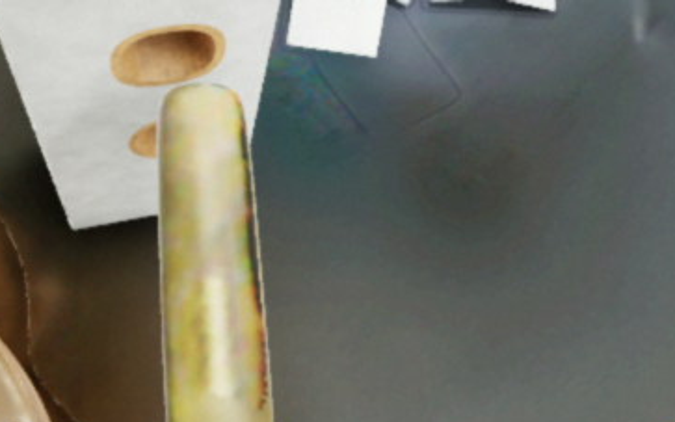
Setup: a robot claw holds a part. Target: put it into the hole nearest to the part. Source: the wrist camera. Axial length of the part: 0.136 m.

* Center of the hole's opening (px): [168, 57]
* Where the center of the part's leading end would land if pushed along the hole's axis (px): [186, 36]
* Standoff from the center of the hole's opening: 8.9 mm
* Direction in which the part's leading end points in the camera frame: [-0.06, -0.99, 0.14]

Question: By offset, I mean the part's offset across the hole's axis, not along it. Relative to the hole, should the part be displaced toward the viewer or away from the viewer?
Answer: Away from the viewer

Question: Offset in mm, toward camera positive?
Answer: 4.0 mm
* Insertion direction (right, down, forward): [-0.22, -0.96, 0.14]
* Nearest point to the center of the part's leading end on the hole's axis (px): [181, 113]
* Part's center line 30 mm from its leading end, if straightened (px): [249, 303]

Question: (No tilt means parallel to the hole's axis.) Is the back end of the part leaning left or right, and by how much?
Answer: Left, 9°

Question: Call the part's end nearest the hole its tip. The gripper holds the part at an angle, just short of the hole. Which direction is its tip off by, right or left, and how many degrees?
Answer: Right, 9 degrees
